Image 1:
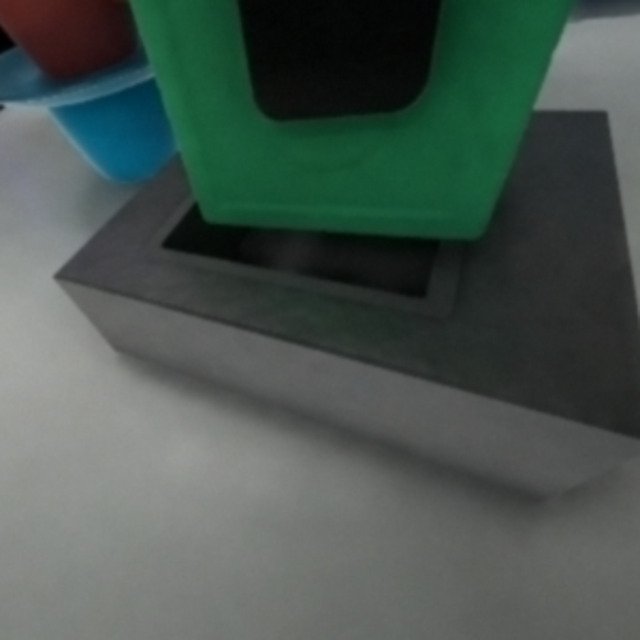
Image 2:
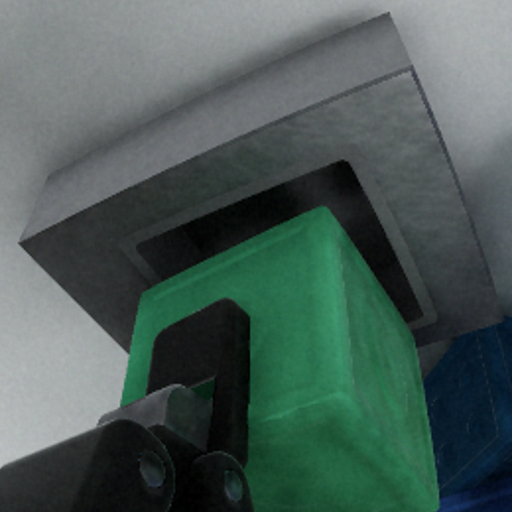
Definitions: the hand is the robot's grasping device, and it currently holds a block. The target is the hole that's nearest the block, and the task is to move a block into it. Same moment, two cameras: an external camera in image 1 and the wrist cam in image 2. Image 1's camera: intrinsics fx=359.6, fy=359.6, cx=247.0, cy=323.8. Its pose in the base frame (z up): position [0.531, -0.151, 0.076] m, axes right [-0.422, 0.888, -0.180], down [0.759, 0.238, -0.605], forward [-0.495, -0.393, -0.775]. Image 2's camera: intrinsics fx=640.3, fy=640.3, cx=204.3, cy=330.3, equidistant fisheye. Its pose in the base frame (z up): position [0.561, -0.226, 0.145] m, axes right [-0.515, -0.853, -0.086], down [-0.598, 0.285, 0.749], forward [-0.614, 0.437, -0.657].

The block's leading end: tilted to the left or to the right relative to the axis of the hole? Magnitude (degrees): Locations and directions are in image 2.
1° left
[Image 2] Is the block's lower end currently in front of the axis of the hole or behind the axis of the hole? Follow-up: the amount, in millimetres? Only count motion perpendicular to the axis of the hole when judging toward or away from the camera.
8.9 mm behind
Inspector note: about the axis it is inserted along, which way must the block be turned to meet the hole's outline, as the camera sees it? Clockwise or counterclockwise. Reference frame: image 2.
clockwise
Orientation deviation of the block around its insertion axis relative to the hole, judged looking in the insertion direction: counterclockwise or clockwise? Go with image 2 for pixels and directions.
counterclockwise
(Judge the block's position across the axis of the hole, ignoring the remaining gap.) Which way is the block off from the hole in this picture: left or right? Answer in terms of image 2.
left
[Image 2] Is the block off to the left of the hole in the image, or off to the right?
It's off to the left.
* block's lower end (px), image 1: (349, 162)
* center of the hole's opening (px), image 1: (319, 187)
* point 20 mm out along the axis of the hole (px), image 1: (317, 93)
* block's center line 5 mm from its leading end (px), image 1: (349, 140)
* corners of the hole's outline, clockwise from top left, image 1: (258, 126), (471, 131), (432, 300), (157, 247)
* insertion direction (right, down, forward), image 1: [0.18, 0.61, 0.78]
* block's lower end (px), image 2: (282, 313)
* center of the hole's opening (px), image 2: (286, 282)
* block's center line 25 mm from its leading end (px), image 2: (284, 390)
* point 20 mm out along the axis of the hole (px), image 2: (286, 342)
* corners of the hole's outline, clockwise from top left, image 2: (131, 246), (347, 157), (425, 317), (241, 373)
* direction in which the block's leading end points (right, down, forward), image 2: [0.06, -0.74, 0.66]
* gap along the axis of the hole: 2.2 mm
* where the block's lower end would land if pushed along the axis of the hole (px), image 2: (282, 307)
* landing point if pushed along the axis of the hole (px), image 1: (349, 171)
